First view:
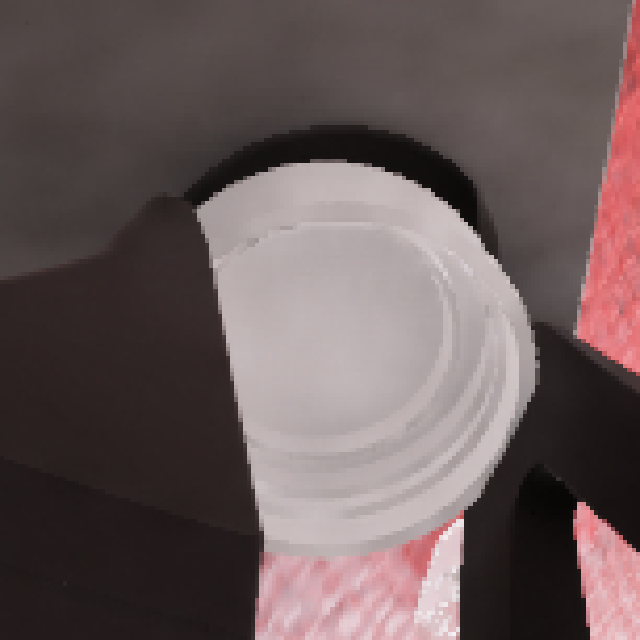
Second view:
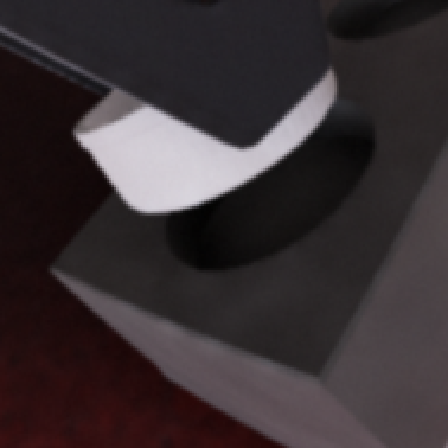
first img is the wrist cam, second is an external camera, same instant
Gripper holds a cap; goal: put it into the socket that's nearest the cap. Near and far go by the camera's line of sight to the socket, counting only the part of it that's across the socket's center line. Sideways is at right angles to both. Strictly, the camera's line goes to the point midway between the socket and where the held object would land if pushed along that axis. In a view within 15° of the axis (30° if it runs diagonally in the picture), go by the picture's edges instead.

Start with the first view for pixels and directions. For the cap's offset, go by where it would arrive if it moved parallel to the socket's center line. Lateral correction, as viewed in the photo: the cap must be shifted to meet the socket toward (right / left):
Right
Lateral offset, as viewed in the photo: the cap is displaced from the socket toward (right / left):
Left
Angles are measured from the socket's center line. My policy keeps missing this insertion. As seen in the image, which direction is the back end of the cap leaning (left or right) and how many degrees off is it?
Left, 2 degrees
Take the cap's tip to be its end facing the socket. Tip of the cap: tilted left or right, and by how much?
Right by 2°
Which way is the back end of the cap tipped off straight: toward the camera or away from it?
The back end is tipped toward the camera.
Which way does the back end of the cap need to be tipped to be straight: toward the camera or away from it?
The back end needs to be tipped away from the camera.
